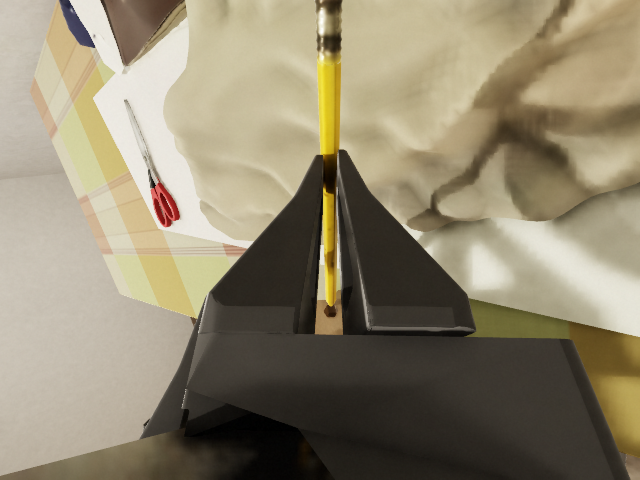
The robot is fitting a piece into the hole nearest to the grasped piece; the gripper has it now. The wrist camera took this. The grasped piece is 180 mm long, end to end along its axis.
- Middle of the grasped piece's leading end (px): (331, 304)
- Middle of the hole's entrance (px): (330, 310)
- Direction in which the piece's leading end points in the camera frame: [0.04, 0.66, 0.75]
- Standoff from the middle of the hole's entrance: 0.9 mm
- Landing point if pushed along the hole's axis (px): (331, 305)
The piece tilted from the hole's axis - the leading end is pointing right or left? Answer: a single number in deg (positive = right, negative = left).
-5.8
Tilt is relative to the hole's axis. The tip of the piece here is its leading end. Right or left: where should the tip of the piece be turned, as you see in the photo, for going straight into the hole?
right
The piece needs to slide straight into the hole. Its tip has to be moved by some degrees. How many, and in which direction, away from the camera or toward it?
1.5 degrees, toward the camera.
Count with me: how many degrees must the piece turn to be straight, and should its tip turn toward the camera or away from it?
1.5 degrees, toward the camera.
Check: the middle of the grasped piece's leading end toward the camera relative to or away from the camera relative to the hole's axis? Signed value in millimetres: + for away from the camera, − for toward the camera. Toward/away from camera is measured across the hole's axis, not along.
4.5
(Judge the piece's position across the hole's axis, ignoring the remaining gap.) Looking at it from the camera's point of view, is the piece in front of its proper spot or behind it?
behind
